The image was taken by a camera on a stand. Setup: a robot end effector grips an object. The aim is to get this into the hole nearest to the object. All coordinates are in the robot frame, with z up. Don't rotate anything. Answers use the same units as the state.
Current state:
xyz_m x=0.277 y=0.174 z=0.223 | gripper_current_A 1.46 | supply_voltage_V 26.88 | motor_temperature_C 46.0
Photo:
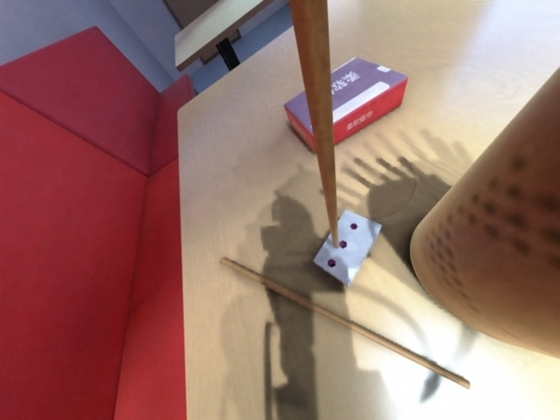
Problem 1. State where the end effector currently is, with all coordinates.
x=0.277 y=0.174 z=0.223
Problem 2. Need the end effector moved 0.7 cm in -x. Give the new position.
x=0.270 y=0.174 z=0.223
